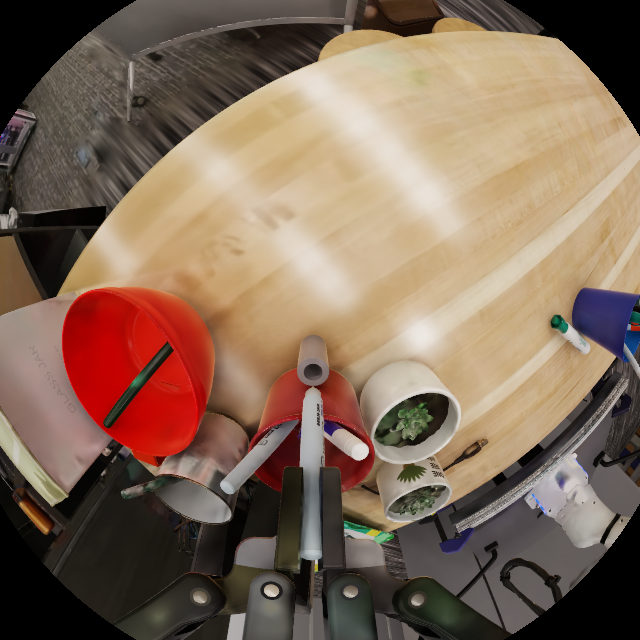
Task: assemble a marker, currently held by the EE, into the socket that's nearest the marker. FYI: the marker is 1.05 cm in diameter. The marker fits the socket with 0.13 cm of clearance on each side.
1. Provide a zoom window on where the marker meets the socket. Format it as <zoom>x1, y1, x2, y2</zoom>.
<zoom>260, 330, 370, 440</zoom>
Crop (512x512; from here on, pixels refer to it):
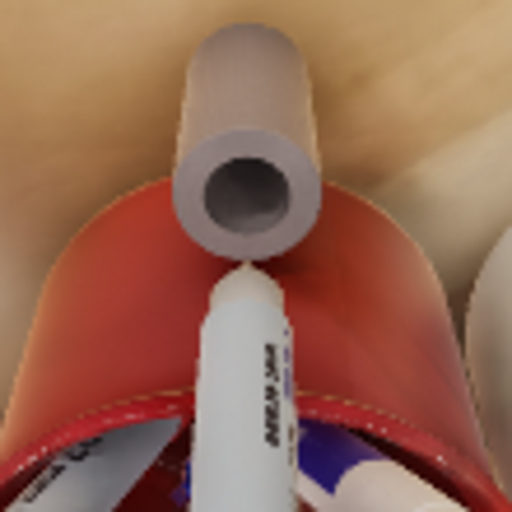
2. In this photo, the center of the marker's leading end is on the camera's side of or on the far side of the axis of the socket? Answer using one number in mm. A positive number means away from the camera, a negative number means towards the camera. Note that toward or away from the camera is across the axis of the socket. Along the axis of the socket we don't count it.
-4.1
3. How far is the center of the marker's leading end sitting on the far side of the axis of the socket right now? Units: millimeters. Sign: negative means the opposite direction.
-4.1
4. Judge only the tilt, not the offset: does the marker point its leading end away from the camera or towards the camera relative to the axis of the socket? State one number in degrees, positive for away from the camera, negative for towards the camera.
-2
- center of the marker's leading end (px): (247, 265)
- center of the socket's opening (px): (247, 196)
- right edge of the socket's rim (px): (291, 197)
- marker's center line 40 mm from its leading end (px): (244, 482)
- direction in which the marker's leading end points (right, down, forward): [-0.02, -0.31, 0.95]
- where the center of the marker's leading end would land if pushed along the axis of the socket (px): (247, 172)
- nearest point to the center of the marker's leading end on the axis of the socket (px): (246, 292)
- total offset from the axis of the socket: 4.1 mm
